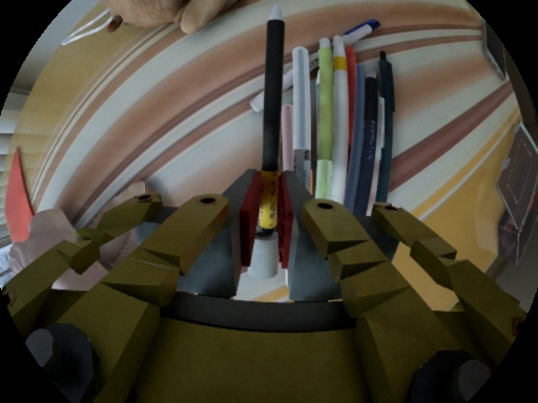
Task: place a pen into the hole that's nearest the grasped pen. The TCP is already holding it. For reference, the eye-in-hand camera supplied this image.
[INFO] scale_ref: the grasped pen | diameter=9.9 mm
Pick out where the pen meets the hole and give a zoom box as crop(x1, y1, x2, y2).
crop(220, 160, 330, 270)
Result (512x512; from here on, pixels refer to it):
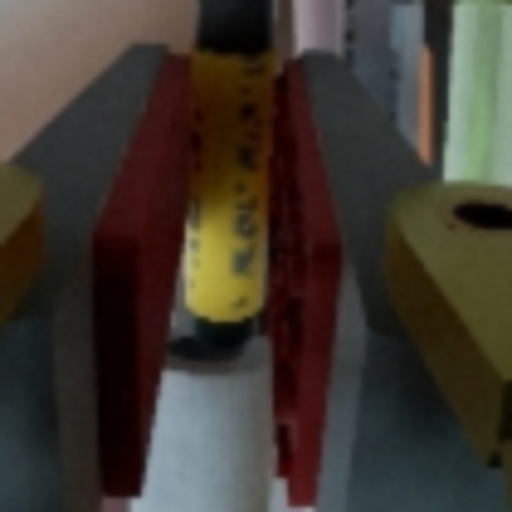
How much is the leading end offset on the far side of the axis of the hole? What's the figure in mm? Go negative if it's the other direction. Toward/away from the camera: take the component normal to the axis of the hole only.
1.7
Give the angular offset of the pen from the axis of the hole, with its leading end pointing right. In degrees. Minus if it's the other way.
0
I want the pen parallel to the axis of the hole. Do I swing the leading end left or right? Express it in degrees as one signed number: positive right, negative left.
0
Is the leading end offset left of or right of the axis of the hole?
right
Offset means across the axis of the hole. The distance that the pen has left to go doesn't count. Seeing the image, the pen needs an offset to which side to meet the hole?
The left
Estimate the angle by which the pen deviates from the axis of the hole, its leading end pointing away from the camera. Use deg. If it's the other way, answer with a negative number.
16
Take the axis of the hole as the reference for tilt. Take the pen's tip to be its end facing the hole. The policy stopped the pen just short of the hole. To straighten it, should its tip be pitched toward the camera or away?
Its tip should be pitched toward the camera.
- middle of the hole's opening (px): (205, 348)
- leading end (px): (222, 335)
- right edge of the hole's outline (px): (245, 349)
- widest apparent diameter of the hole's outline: 81 px
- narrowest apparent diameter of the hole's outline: 27 px
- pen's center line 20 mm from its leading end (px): (227, 203)
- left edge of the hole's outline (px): (164, 346)
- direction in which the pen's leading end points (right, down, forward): [-0.04, 0.90, 0.43]
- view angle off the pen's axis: 56 deg
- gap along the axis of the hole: 1.3 mm
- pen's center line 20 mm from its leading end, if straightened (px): (228, 190)
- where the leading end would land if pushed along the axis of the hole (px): (222, 344)
